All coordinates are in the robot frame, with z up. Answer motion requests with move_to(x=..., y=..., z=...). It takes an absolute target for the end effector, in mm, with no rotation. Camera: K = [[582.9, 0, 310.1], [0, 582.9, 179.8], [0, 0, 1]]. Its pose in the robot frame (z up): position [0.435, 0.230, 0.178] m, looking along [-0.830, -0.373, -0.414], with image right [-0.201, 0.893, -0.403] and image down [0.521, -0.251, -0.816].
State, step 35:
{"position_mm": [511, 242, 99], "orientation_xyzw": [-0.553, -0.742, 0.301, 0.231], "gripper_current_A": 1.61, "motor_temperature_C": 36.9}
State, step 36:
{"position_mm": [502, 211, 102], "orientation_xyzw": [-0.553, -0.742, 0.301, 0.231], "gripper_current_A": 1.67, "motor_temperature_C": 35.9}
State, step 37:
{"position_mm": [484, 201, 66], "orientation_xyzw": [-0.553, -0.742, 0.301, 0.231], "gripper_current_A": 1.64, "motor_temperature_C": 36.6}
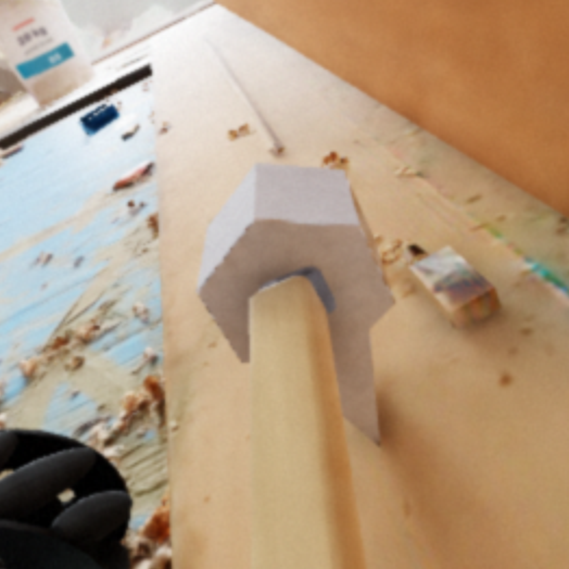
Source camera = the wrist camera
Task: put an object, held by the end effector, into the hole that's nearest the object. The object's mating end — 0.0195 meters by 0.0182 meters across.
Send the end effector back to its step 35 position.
move_to(x=511, y=242, z=99)

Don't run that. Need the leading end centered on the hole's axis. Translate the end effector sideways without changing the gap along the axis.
move_to(x=483, y=203, z=63)
